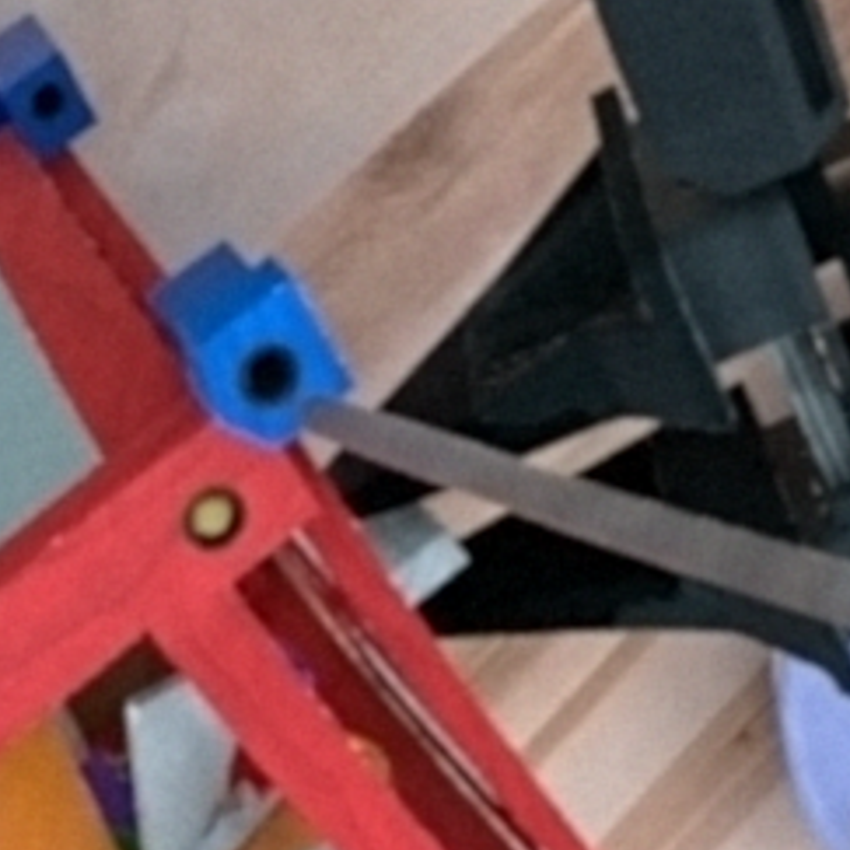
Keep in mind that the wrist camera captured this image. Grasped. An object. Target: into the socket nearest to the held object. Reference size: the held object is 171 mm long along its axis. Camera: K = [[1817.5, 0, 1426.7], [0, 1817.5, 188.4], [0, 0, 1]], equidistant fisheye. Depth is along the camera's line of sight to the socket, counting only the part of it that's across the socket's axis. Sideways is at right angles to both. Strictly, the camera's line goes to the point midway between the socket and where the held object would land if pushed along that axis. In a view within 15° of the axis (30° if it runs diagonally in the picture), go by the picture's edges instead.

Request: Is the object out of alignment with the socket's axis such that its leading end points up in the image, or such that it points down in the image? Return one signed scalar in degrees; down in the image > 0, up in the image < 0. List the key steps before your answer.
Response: Leading end at [304, 408]
50 mm back along its center line: [562, 502]
If it were straight, that would be at [515, 633]
The difference has a component of 124.7 px up in the image
At about 11.32 px/mm, that's 124.7 / 11.32 = 11.0 mm
Its tail end leans asin(11.0 / 50) = 13° that way, so its leading end points down in the image
Answer: 13
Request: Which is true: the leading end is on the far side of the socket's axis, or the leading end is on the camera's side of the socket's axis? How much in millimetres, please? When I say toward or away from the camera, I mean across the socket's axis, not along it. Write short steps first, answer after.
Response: Leading end at [304, 408], socket at [269, 376]
Gap along the axis ≈ 4.8 mm
Pushed straight in, it lands at [289, 390]
Its miss has a component of 24.2 px away from the camera
Scale that way ≈ 7.97 px/mm
Offset = 24.2 / 7.97 = 3.0 mm
Answer: 3.0 mm to the far side
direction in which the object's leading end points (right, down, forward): [-0.88, -0.07, 0.47]
